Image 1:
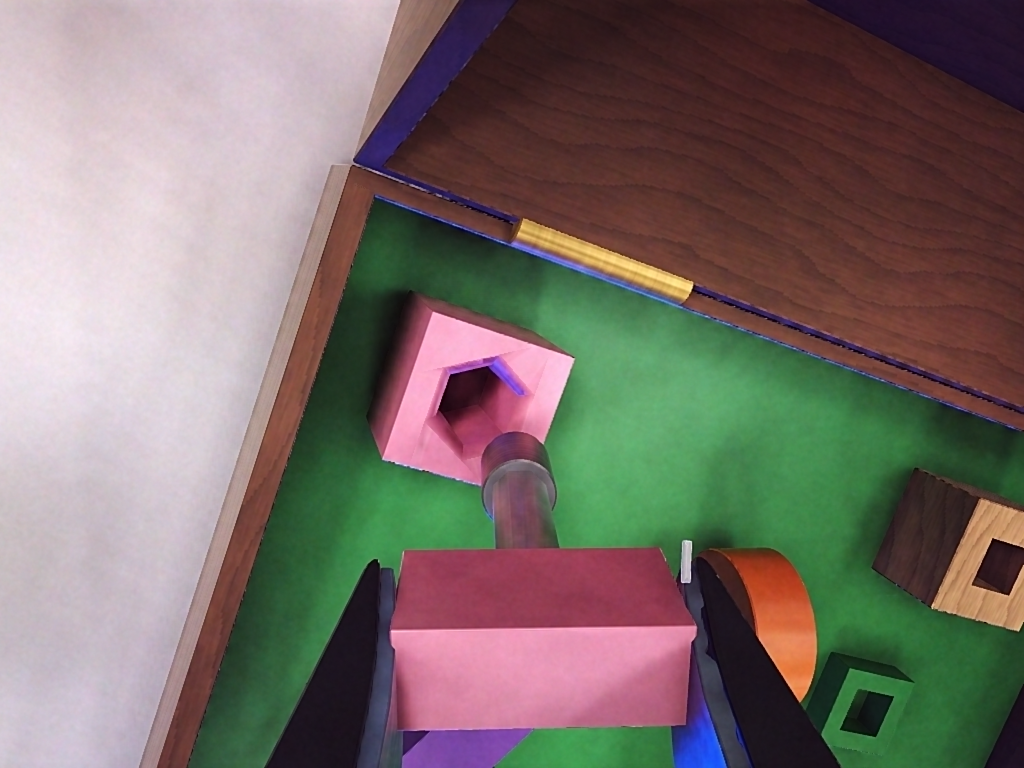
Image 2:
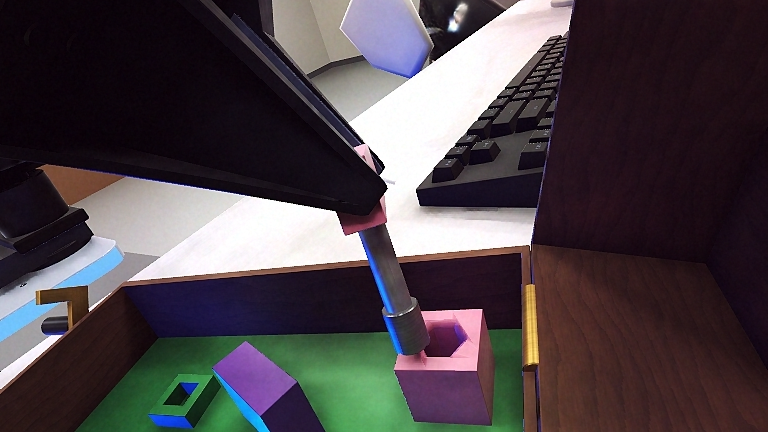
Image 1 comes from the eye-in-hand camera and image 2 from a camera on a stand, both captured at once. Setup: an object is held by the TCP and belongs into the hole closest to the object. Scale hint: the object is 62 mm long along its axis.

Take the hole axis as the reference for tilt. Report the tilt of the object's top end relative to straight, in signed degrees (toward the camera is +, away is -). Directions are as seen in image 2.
-12°
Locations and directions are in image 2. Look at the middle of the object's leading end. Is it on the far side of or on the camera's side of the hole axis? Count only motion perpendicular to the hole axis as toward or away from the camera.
camera's side
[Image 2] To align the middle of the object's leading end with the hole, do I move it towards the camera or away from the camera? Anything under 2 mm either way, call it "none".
away
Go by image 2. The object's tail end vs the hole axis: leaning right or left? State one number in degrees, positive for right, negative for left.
0
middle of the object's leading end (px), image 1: (515, 463)
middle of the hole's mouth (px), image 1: (480, 408)
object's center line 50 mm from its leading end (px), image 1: (535, 617)
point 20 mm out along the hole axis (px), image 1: (510, 443)
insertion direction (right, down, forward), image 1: [-0.26, -0.23, 0.94]
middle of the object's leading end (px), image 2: (412, 344)
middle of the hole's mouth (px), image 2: (439, 337)
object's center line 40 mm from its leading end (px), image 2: (371, 227)
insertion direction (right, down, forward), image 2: [0.28, 0.85, 0.45]
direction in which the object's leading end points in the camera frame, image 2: [0.31, 0.92, 0.25]
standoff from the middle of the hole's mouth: 4.9 mm
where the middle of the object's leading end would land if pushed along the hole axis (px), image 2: (416, 355)
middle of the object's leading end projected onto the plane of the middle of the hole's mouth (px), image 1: (507, 454)
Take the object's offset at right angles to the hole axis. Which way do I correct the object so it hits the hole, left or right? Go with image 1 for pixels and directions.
left
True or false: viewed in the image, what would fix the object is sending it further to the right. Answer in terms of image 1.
False
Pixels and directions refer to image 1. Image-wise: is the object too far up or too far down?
Too far down
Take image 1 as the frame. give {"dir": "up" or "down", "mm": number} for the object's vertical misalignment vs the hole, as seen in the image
{"dir": "down", "mm": 8.5}
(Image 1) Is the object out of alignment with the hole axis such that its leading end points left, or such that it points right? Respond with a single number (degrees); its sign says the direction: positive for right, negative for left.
12
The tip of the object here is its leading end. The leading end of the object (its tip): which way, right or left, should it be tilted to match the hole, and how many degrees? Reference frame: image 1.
Left, 12°
